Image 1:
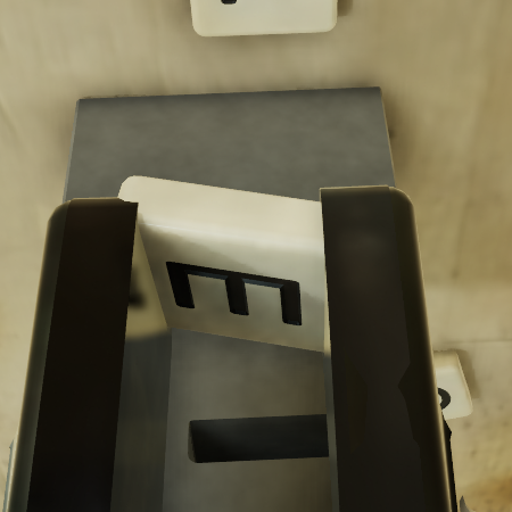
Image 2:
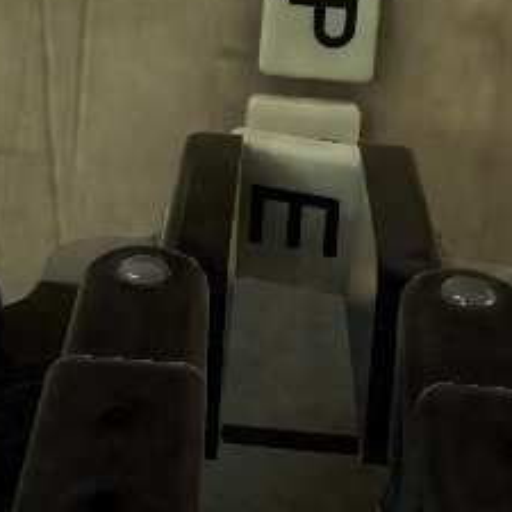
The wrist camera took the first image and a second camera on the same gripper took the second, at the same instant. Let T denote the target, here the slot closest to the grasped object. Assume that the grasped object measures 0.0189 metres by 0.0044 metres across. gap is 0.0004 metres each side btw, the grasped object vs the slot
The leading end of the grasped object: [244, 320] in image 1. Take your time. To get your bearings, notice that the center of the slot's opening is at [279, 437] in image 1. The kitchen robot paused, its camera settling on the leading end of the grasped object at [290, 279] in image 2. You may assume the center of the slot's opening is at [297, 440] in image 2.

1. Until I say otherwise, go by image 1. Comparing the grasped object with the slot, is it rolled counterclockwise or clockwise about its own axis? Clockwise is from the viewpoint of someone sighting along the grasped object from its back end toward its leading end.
clockwise

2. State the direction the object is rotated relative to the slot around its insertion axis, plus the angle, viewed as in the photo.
clockwise, 13°

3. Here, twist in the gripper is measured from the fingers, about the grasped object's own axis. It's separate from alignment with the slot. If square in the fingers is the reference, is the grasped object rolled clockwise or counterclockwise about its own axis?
clockwise

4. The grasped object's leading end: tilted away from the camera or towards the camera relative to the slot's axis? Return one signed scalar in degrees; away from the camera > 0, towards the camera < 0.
9

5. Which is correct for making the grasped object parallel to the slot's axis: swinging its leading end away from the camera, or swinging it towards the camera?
towards

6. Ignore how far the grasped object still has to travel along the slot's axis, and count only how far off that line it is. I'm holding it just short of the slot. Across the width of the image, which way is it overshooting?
To the left.

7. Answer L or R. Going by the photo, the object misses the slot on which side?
L

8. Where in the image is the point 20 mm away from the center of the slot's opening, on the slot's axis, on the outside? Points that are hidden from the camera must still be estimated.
[275, 328]

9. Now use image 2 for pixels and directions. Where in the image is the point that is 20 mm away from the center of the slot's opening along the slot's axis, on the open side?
[311, 292]

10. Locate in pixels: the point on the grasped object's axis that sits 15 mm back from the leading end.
[298, 172]

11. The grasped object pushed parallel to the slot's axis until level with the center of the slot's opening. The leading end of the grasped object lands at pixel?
[276, 438]

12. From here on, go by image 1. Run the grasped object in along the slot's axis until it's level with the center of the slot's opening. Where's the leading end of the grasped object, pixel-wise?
[253, 438]
